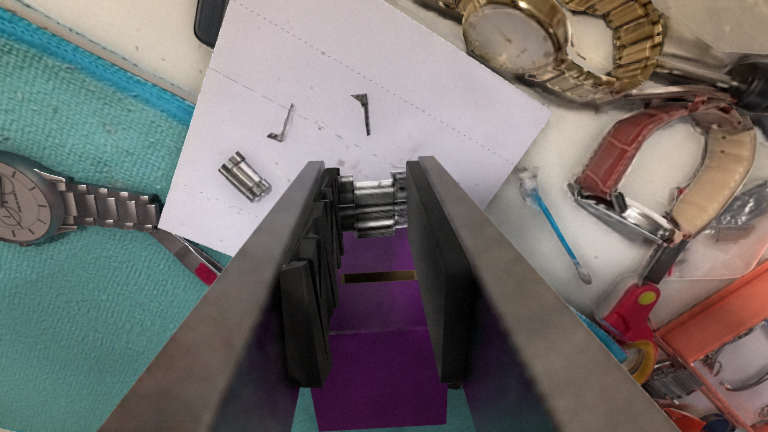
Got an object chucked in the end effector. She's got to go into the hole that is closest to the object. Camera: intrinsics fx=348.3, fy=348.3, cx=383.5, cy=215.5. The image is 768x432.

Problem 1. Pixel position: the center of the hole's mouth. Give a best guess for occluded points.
(379, 276)
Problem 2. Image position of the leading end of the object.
(375, 236)
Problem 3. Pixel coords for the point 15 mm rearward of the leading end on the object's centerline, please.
(372, 175)
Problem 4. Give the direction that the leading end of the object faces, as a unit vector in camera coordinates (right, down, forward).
[0.03, 0.98, 0.22]
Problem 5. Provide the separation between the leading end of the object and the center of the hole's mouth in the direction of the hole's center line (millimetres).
12.1 mm
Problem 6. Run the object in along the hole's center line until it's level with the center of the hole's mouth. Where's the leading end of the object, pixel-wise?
(378, 277)
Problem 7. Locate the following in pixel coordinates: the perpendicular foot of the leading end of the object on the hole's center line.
(376, 236)
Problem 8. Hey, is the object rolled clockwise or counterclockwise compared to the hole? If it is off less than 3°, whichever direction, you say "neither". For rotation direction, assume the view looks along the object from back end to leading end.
counterclockwise
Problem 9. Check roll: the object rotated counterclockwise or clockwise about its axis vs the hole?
counterclockwise
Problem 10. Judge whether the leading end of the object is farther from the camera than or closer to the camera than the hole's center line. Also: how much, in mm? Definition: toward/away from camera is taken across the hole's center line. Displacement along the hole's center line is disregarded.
closer, 0.2 mm
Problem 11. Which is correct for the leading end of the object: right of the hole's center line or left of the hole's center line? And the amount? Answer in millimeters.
left, 0.3 mm
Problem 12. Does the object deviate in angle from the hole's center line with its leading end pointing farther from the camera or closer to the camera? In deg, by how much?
closer, 12°
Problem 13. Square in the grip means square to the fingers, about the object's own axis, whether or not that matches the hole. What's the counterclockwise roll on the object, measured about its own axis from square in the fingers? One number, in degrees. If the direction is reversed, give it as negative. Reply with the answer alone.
15
